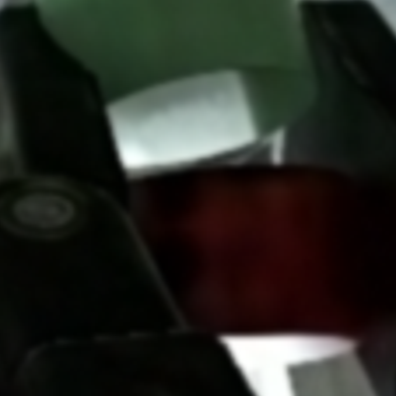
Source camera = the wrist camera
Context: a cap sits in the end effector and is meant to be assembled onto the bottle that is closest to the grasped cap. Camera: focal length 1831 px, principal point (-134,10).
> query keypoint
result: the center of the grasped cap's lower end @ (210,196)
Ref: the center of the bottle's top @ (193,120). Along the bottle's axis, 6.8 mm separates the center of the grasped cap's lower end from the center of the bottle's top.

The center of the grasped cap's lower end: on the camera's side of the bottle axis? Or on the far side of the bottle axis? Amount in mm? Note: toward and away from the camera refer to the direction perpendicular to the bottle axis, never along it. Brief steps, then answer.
Leading end at (210,196), bottle at (193,120)
Gap along the axis ≈ 6.8 mm
Pushed straight on, it lands at (192,122)
Its miss has a component of 1.4 px away from the camera
Scale that way ≈ 3.81 px/mm
Offset = 1.4 / 3.81 = 0.4 mm
=> far side, 0.4 mm

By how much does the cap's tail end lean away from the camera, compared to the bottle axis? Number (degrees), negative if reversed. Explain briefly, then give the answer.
If it were straight, the cap would be seen about 73° from end-on
It's seen about 78° from end-on
Its tail end leans 78 - 73 = 5° away from the camera, so its leading end points towards the camera
=> 5

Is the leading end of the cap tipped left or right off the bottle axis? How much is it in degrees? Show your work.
Leading end at (210,196)
10 mm back along its center line: (223,314)
If it were straight, that would be at (238,310)
The difference has a component of 15.3 px left
At about 12.27 px/mm, that's 15.3 / 12.27 = 1.2 mm
Its tail end leans asin(1.2 / 10) = 7° that way, so its leading end points right
=> right, 7°

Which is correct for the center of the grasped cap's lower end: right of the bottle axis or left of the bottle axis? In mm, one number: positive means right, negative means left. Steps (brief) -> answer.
Leading end at (210,196), bottle at (193,120)
Gap along the axis ≈ 6.8 mm
Pushed straight on, it lands at (192,122)
Its miss has a component of 1.2 px left
Scale that way ≈ 11.78 px/mm
Offset = 1.2 / 11.78 = 0.1 mm
=> -0.1
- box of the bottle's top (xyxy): [69, 68, 319, 166]
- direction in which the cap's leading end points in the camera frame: [-0.05, -0.95, 0.32]
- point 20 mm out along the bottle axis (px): (248,347)
